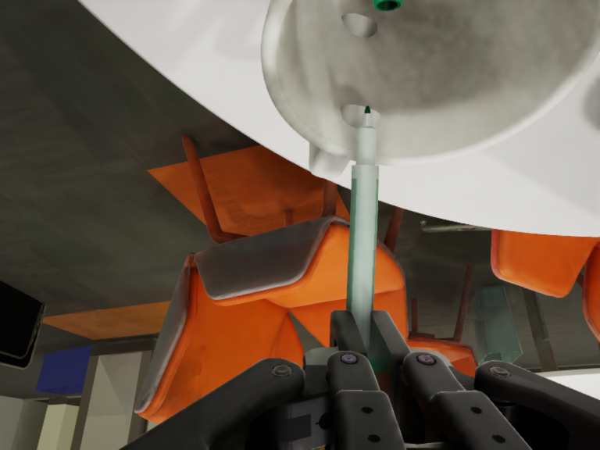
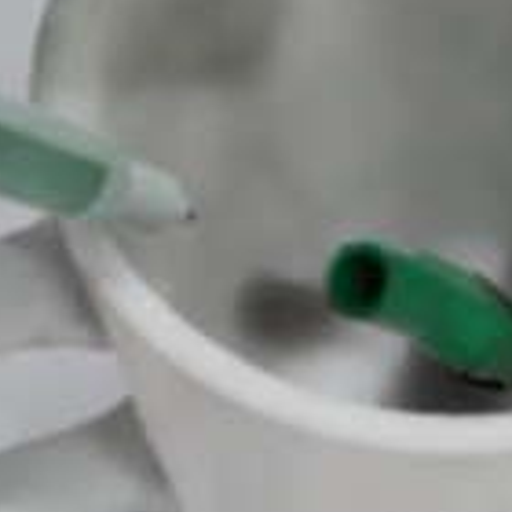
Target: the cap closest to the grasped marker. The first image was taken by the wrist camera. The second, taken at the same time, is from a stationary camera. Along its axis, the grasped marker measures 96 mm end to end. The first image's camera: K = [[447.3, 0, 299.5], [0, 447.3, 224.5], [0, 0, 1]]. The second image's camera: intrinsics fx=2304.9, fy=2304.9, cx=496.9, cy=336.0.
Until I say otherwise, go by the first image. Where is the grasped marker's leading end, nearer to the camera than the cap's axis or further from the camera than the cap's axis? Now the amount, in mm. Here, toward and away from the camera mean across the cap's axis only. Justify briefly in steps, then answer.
The first image: leading end at (367, 105), cap at (387, 5)
The second image: leading end at (191, 216), cap at (358, 279)
Let g be the gap along the axis, d the offset away from the first image's camera, and s the offset to the right in the first image
s ≈ -5.8 mm
In the first image it looks 32.2 mm out along the axis: 0.93 g + 0.38 d + 0.01 s = 32.2
In the second image it looks 0.2 mm across the axis (down is positive): 0.98 d + 0.2 s = 0.2
Solving: g = 34.1 mm, d = 1.4 mm
So: further, 1.4 mm
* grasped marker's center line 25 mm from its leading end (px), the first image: (365, 175)
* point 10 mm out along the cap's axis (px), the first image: (386, 34)
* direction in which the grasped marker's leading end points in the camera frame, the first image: [0.03, -1.00, -0.07]
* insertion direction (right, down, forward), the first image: [0.02, -1.00, -0.06]
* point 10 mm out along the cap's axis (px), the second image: (325, 266)
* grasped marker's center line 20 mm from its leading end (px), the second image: (99, 181)
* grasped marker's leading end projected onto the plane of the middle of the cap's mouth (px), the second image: (319, 266)
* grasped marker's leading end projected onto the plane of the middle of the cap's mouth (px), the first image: (370, 7)
